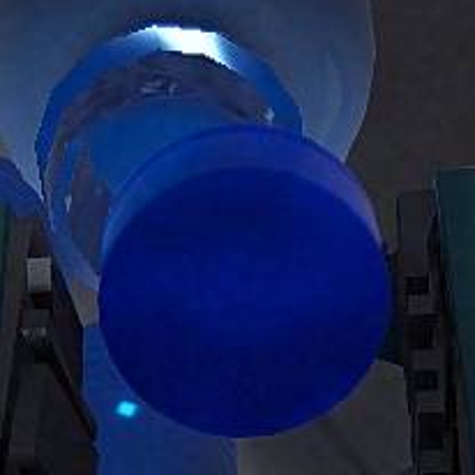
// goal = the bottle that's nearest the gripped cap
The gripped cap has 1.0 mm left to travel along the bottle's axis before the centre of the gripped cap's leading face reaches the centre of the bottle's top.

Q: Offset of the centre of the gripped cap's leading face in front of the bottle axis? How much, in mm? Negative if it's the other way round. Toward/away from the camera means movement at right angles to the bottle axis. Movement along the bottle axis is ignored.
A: -4.6
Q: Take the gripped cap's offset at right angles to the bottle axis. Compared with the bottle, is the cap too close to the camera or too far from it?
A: Too far
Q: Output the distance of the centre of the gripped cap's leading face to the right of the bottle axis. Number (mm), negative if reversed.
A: 7.8
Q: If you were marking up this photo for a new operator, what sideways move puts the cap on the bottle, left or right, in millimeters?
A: Left, 7.8 mm
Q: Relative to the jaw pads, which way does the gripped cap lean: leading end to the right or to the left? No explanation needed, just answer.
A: Left
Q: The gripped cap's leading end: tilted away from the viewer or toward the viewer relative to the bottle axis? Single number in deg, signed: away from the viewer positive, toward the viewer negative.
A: 0
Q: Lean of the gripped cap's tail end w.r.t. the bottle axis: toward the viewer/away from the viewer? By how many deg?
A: 0°
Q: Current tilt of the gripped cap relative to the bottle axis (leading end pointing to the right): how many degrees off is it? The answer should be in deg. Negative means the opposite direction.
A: -1
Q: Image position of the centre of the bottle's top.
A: (167, 207)
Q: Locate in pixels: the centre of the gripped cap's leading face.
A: (241, 254)
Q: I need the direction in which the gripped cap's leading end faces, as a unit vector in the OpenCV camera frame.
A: [-0.04, -0.28, 0.96]
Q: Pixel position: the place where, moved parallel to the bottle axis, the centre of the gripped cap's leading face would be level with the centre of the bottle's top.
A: (240, 250)
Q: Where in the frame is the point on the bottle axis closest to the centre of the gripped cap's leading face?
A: (167, 211)
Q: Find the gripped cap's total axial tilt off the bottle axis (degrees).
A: 1
